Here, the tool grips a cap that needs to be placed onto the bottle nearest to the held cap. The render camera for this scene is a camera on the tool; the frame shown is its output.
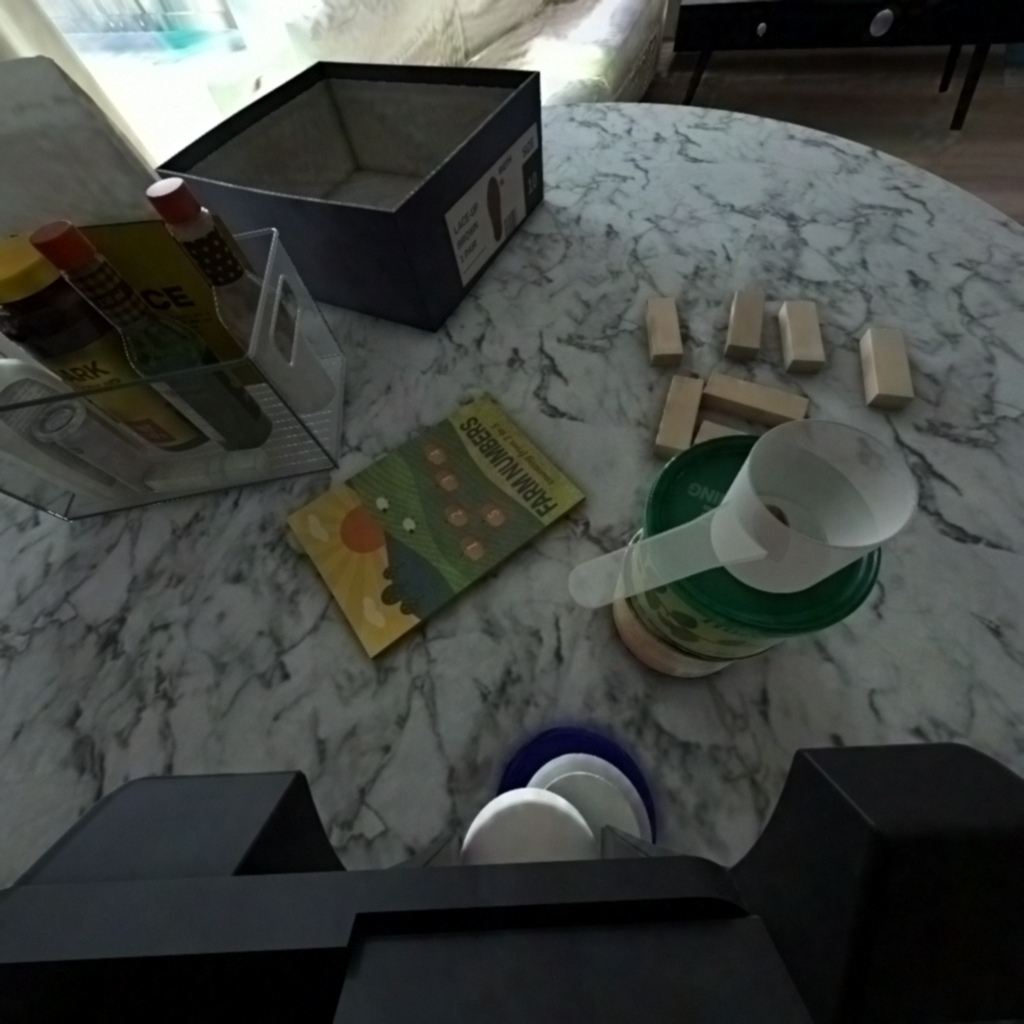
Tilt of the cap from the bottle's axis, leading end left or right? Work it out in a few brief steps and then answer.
Leading end at [530, 870]
10 mm back along its center line: [532, 884]
If it were straight, that would be at [527, 877]
The difference has a component of 4.0 px right
At about 3.28 px/mm, that's 4.0 / 3.28 = 1.2 mm
Its rear end leans asin(1.2 / 10) = 7° that way, so its leading end points left
So: left
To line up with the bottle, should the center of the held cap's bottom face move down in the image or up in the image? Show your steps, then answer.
Leading end at [530, 870], bottle at [584, 839]
Gap along the axis ≈ 14.6 mm
Pushed straight on, it lands at [533, 860]
Its miss has a component of 22.2 px down in the image
Scale that way ≈ 3.51 px/mm
Offset = 22.2 / 3.51 = 6.3 mm
So: up
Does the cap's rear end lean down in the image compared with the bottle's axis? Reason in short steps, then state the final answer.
Leading end at [530, 870]
10 mm back along its center line: [532, 884]
If it were straight, that would be at [527, 877]
The difference has a component of 6.8 px down in the image
At about 4.21 px/mm, that's 6.8 / 4.21 = 1.6 mm
Its rear end leans asin(1.6 / 10) = 9° that way, so its leading end points up in the image
So: yes
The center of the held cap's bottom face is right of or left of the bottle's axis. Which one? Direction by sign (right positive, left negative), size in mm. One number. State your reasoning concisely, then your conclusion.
Leading end at [530, 870], bottle at [584, 839]
Gap along the axis ≈ 14.6 mm
Pushed straight on, it lands at [533, 860]
Its miss has a component of 52.2 px left
Scale that way ≈ 2.82 px/mm
Offset = 52.2 / 2.82 = 18.5 mm
So: -18.5
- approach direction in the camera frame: [0.11, 0.47, 0.87]
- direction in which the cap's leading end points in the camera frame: [-0.02, 0.33, 0.94]
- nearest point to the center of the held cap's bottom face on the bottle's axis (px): [586, 847]
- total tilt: 12°
